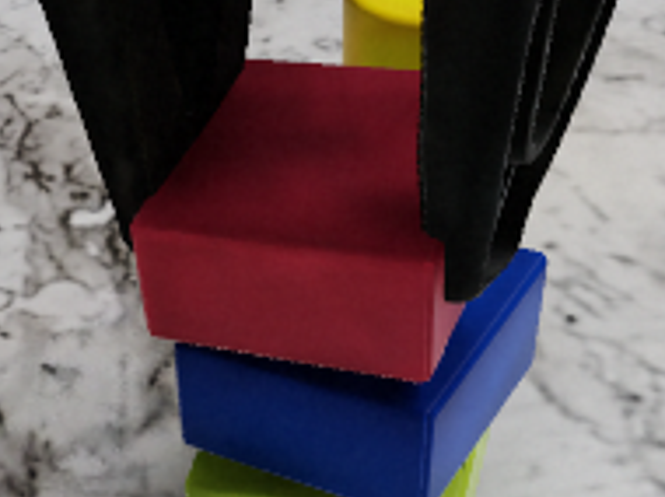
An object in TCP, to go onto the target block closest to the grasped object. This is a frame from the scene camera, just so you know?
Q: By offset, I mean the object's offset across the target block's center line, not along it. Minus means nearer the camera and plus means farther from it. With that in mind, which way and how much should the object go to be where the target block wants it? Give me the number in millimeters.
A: -1.1 mm
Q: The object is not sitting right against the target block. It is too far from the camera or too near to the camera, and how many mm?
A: Too far from the camera, by 1.1 mm.
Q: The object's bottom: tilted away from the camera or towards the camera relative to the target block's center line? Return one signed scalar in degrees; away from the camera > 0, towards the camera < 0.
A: 3
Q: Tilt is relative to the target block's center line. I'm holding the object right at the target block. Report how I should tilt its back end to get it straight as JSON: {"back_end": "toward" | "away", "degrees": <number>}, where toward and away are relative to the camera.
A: {"back_end": "away", "degrees": 3}
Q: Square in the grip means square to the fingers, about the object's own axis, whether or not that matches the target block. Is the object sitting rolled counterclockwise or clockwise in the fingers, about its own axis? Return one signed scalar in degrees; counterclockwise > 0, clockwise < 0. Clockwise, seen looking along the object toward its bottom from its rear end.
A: 1
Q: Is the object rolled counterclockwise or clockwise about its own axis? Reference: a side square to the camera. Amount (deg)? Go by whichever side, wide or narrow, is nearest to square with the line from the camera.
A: Clockwise, 21°
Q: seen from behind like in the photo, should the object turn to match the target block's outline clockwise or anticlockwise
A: clockwise
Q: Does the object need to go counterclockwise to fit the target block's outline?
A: No
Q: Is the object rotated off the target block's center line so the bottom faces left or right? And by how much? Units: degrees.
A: Right, 2°
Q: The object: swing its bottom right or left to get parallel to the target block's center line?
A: Left
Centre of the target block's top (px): (358, 296)
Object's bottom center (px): (329, 270)
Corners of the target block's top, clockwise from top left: (297, 192), (555, 249), (431, 420), (165, 342)
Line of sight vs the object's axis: 50°
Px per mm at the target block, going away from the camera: 5.8
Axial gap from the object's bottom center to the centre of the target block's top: 2.8 mm
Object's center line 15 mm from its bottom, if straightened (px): (330, 146)
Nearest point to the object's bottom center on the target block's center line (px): (359, 275)
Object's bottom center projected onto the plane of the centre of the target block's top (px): (328, 291)
